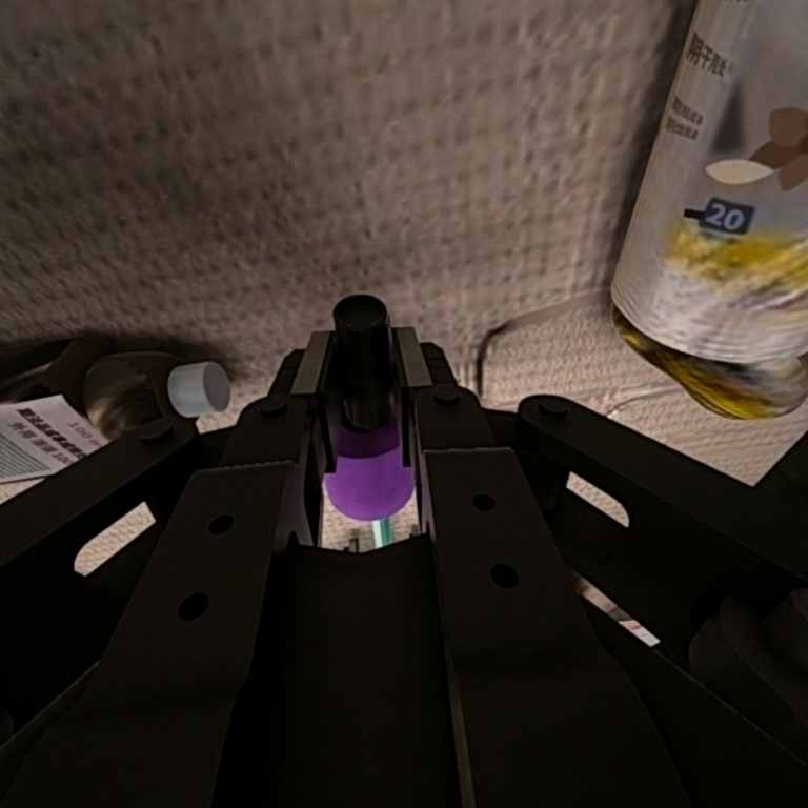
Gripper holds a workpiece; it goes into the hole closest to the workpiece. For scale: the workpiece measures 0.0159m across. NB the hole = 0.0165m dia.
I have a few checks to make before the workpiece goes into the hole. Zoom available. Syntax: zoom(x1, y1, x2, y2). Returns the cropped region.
zoom(270, 220, 520, 470)
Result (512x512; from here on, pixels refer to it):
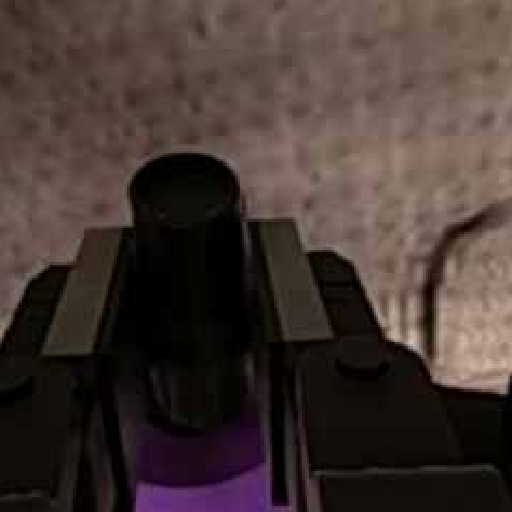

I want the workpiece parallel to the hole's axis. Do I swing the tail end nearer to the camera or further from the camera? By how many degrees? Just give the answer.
9° further

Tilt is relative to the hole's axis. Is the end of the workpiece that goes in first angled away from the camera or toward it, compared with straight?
away
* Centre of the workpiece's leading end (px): (204, 390)
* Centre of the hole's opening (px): (190, 398)
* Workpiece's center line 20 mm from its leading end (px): (196, 312)
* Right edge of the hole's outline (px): (239, 392)
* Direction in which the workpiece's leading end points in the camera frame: [-0.02, 0.58, 0.82]
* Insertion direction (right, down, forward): [0.00, 0.70, 0.72]
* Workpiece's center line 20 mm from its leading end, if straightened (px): (195, 297)
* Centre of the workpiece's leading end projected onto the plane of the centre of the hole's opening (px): (205, 395)
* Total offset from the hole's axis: 2.5 mm
